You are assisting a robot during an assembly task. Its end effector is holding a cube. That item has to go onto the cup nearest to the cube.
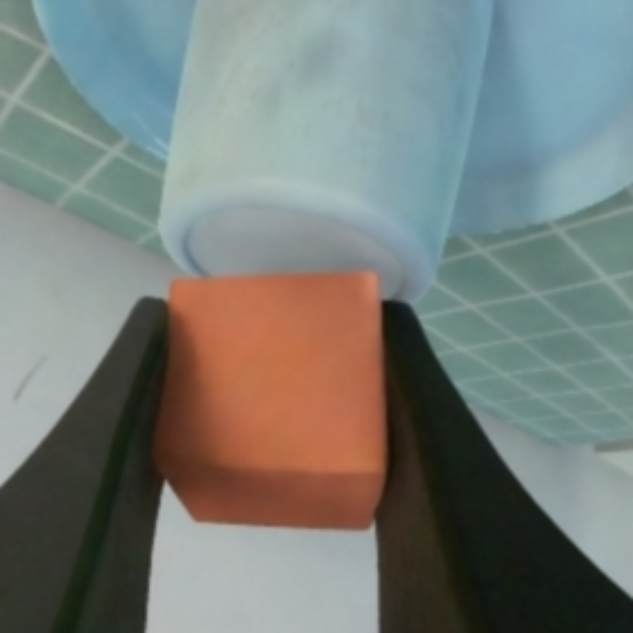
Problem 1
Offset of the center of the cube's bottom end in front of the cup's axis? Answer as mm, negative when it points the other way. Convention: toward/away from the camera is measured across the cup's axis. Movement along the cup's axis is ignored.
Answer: 4
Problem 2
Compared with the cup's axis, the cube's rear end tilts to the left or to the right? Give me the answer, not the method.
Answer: Right
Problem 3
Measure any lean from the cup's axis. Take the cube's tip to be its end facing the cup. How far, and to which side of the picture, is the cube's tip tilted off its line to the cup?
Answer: 8° to the left
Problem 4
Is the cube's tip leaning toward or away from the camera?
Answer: It's leaning away from the camera.
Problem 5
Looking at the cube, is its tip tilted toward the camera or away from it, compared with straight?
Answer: away
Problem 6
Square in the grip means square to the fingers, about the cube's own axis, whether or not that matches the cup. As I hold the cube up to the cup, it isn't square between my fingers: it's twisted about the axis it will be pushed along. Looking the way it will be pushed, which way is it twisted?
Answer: Counterclockwise
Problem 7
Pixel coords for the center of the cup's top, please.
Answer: (294,264)
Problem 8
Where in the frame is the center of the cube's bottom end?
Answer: (280,328)
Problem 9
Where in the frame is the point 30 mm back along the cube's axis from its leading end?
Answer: (274,483)
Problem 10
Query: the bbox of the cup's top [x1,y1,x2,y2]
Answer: [159, 185, 432, 321]
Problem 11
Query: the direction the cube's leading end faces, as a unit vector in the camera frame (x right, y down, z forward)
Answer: [0.04, -0.88, 0.47]
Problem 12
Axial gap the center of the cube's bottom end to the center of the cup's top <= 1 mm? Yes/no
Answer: No
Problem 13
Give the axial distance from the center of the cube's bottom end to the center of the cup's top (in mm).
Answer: 15 mm
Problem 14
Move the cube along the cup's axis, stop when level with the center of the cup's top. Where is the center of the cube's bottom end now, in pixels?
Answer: (294,256)
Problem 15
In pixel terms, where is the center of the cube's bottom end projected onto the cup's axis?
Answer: (279,335)
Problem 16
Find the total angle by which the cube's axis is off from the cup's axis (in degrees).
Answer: 13°
